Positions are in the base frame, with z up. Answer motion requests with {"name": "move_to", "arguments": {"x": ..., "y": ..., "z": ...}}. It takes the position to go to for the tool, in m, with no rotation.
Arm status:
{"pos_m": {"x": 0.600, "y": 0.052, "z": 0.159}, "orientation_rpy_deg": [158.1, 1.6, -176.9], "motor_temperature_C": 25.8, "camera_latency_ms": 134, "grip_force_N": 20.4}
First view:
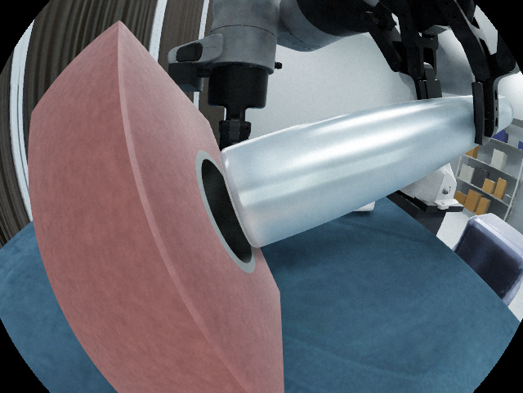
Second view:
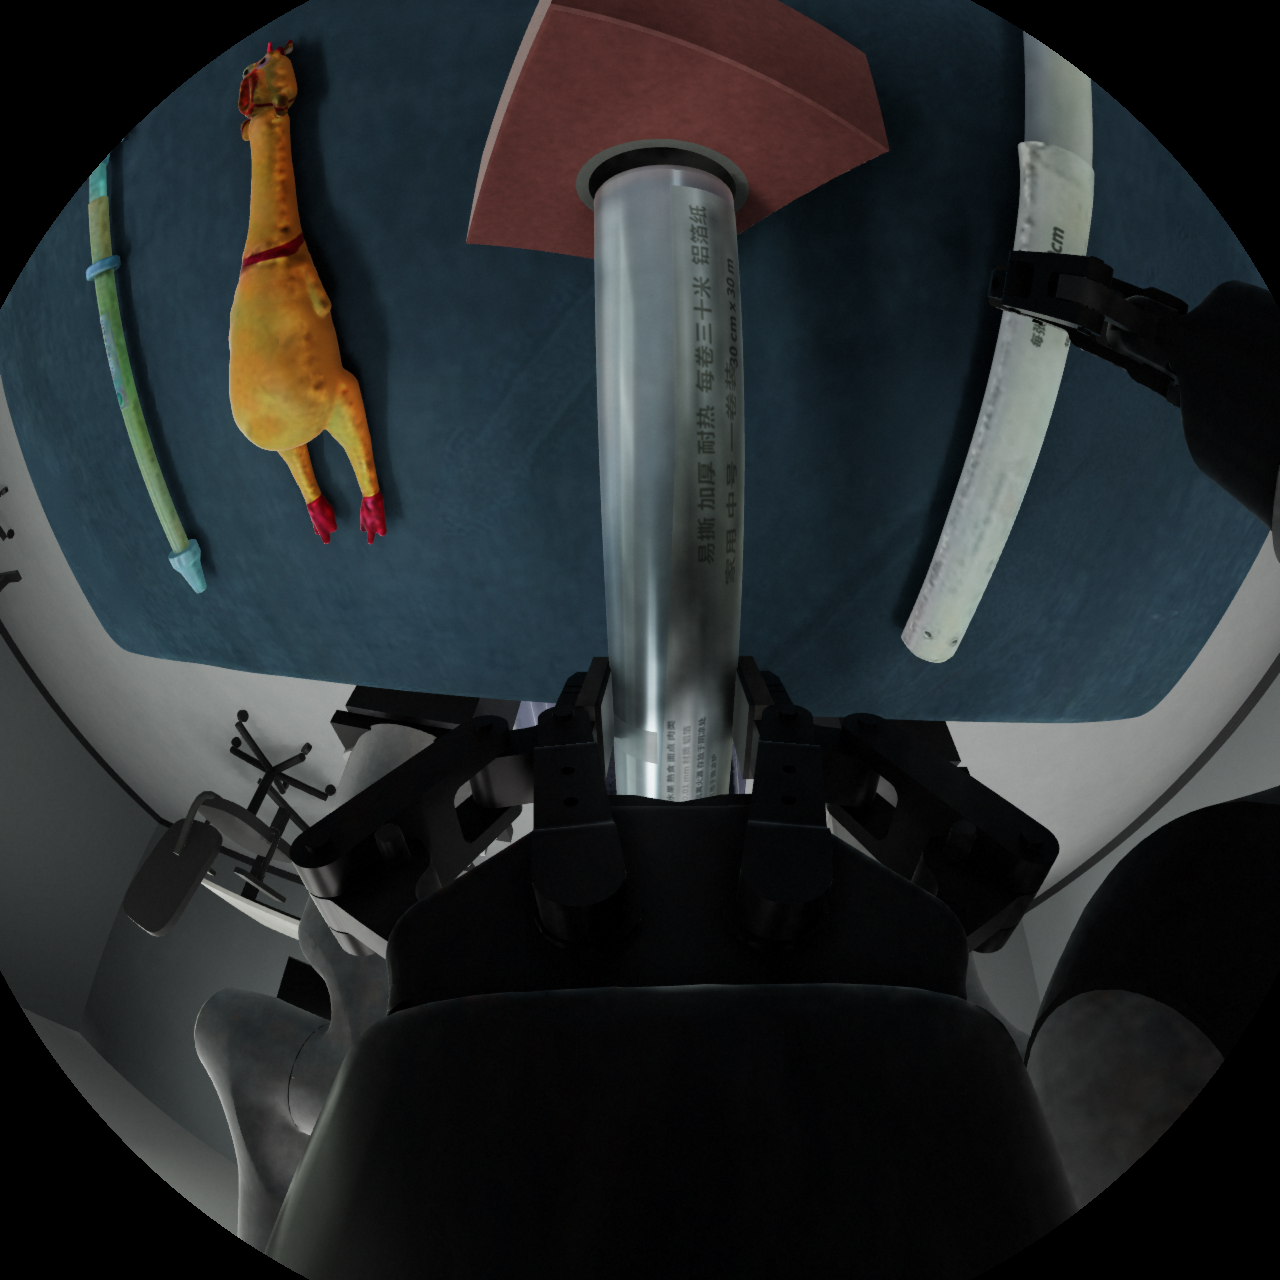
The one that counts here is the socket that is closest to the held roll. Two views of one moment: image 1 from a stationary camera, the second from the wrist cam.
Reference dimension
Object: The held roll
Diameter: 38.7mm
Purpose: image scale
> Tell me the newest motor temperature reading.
25.8 C
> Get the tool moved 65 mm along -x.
{"name": "move_to", "arguments": {"x": 0.535, "y": 0.052, "z": 0.159}}
